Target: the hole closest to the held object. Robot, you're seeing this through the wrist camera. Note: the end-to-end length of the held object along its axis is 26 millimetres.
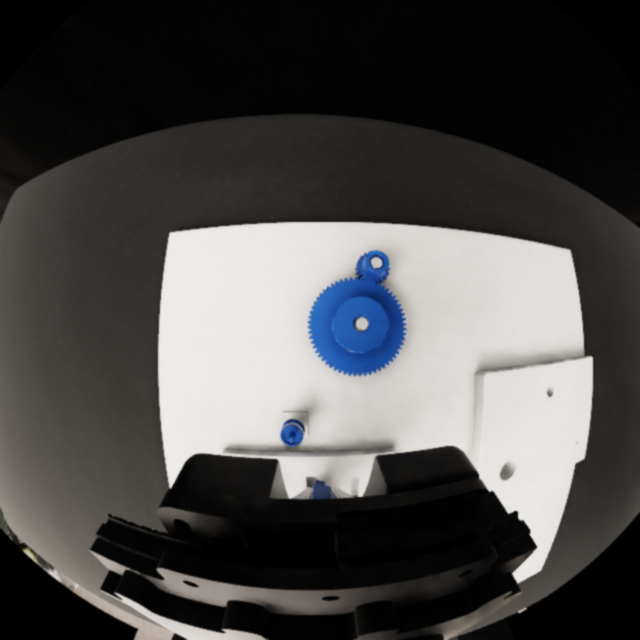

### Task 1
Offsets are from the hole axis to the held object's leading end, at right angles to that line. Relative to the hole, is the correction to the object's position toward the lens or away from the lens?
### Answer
Toward the lens

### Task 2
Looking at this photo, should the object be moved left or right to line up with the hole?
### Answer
It should be moved left.
